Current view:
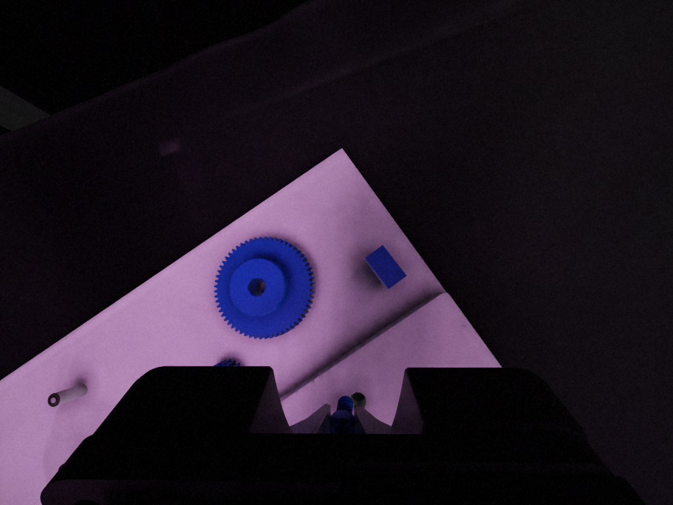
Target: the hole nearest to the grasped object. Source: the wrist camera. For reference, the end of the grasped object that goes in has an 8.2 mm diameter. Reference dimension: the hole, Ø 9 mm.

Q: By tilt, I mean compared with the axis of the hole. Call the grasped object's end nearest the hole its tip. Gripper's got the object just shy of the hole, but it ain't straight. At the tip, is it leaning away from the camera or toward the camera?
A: Toward
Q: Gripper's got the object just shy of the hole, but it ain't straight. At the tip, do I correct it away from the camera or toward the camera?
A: Away
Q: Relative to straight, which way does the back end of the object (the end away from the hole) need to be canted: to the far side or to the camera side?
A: Camera side
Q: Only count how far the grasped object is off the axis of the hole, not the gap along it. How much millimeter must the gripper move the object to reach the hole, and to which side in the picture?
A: 6.4 mm to the right
